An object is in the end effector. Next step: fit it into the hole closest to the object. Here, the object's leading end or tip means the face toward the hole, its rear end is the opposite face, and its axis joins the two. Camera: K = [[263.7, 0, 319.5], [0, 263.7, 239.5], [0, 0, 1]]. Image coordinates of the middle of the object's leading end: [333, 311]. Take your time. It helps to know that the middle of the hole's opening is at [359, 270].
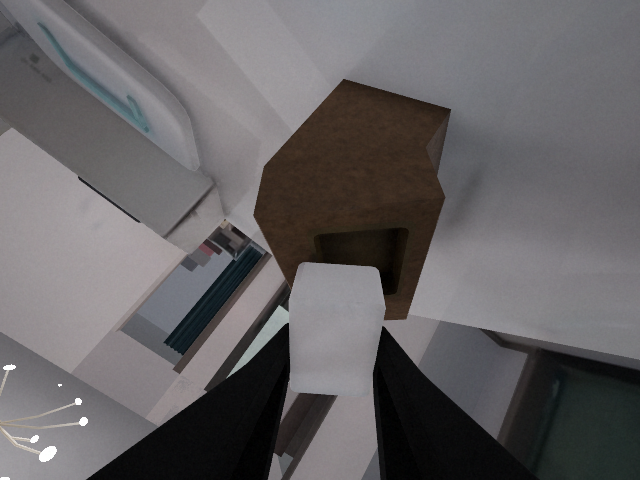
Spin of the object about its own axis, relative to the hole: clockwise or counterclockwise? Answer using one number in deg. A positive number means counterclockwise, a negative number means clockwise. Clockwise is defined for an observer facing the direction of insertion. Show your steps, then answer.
Across its leading end, its midline runs from [297, 308] to [371, 314]
Matched to the hole, that would run from [297, 312] to [371, 310]
So it's rolled about 8° clockwise
So: -8
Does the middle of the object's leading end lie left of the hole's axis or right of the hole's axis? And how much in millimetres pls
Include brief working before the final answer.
Leading end at [333, 311], hole at [359, 270]
Gap along the axis ≈ 14.3 mm
Pushed straight in, it lands at [333, 283]
Its miss has a component of 27.3 px left
Scale that way ≈ 2.16 px/mm
Offset = 27.3 / 2.16 = 12.6 mm
So: 12.6 mm left
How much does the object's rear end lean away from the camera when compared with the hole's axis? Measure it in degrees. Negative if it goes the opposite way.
-24
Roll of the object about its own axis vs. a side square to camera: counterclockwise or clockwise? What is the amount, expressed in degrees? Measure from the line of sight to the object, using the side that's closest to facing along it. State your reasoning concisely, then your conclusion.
Across its leading end, its midline runs from [297, 308] to [371, 314]
Square to the camera, that would run from [297, 309] to [371, 314]
So it's rolled about 0°
So: 0°
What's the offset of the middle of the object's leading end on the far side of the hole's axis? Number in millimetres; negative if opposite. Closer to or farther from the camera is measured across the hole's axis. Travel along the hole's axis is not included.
11.1
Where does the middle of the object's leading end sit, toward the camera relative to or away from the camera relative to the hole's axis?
away
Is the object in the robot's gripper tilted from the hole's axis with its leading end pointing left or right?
right
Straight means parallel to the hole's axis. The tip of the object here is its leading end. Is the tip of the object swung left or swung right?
It's swung right.
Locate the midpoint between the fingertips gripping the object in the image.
[333, 335]
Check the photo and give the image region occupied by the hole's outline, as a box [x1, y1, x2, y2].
[309, 226, 410, 299]
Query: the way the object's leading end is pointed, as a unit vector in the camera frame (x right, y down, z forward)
[0.09, -0.49, 0.87]
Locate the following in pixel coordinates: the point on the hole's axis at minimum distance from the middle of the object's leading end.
[362, 300]
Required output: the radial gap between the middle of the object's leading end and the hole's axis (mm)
16.8
